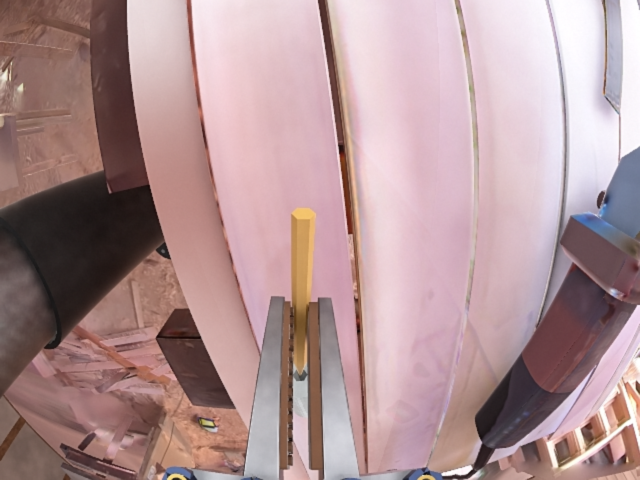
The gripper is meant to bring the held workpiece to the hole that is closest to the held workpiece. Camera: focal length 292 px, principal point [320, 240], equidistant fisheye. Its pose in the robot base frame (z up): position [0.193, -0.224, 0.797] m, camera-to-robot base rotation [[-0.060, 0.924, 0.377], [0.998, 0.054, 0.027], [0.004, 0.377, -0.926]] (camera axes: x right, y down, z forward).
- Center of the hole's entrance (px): [300, 375]
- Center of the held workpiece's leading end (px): [300, 374]
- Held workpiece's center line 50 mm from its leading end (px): [300, 311]
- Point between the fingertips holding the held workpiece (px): [300, 320]
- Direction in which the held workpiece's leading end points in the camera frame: [-0.06, 0.80, 0.60]
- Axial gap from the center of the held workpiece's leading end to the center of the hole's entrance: 0.4 mm
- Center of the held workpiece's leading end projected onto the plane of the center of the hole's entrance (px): [300, 375]
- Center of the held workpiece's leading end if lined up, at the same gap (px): [299, 374]
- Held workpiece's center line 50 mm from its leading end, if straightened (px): [278, 312]
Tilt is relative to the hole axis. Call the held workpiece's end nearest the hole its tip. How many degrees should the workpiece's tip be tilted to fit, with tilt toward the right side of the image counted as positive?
9°
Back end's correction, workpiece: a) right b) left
b
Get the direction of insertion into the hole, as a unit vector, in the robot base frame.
[0.95, 0.16, -0.27]
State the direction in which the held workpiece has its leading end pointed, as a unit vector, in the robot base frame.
[0.97, 0.00, -0.26]
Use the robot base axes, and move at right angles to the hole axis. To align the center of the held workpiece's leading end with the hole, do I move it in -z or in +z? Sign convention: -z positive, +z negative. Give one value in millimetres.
-0.1
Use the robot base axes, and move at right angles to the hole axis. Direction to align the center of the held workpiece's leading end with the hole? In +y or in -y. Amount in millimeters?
-y, 0.1 mm
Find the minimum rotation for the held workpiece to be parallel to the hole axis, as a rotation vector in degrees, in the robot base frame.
[2, 1, 9]
